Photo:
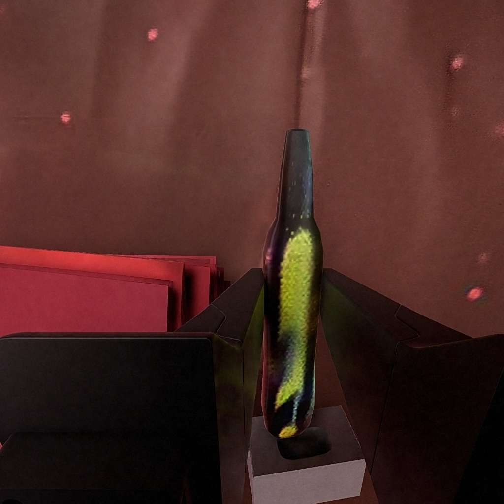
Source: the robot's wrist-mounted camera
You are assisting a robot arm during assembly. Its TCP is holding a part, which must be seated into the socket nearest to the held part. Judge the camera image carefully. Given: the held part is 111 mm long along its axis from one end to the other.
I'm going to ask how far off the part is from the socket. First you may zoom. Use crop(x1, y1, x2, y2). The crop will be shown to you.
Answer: crop(170, 264, 410, 504)
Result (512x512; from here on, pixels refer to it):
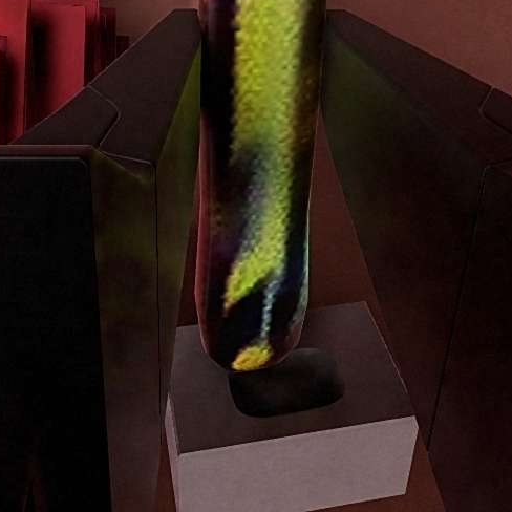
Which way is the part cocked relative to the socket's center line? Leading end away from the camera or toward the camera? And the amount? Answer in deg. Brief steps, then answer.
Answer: If it were straight, the part would be seen about 37° from end-on
It's seen about 41° from end-on
Its back end leans 41 - 37 = 4° away from the camera, so its leading end points toward the camera
Answer: toward, 4°
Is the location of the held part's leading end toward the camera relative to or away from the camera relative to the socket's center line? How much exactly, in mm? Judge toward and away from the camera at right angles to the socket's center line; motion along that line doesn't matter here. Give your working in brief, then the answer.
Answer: Leading end at x=248, y=360, socket at x=286, y=380
Gap along the axis ≈ 3.7 mm
Pushed straight in, it lands at x=247, y=374
Its miss has a component of 1.0 px away from the camera
Scale that way ≈ 5.02 px/mm
Offset = 1.0 / 5.02 = 0.2 mm
Answer: away, 0.2 mm
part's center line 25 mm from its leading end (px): x=252, y=252
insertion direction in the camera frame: [0.02, 0.91, 0.42]
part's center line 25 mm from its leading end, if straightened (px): x=252, y=260
